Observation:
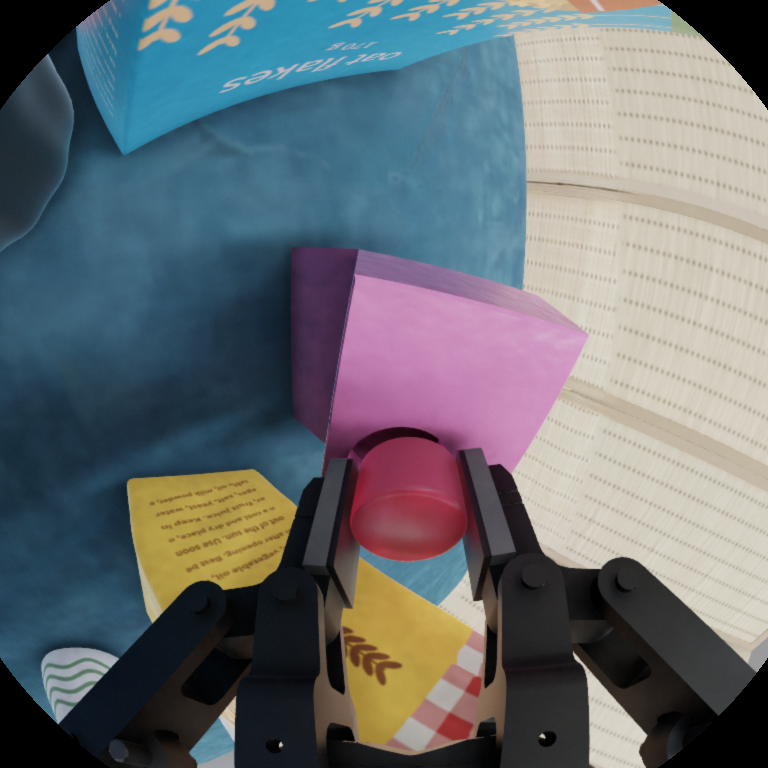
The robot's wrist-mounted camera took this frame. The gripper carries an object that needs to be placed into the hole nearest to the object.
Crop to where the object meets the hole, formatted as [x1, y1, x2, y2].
[310, 420, 520, 630]
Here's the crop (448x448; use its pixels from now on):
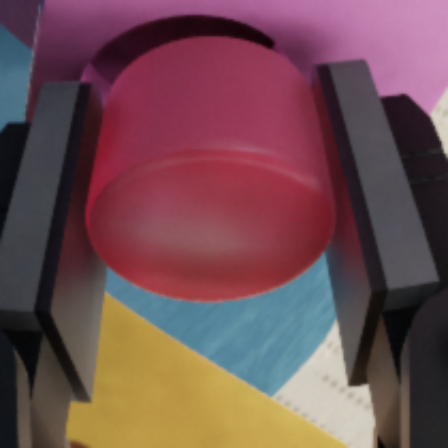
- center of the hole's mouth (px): [186, 96]
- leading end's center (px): [210, 124]
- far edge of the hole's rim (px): [195, 160]
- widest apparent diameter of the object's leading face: 212 px
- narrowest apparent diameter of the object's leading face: 159 px
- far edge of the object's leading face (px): [216, 195]
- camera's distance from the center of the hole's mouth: 10.1 cm
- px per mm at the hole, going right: 7.0
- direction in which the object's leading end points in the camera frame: [0.06, -0.41, 0.91]
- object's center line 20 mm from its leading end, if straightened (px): [226, 247]
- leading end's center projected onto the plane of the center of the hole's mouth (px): [206, 95]
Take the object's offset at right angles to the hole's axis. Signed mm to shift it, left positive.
2.8 mm
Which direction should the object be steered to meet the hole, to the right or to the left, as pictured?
It should be steered to the left.
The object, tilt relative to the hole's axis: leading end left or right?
right
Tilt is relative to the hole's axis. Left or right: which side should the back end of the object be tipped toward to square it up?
Right
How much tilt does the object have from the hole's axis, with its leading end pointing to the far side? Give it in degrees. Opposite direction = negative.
9
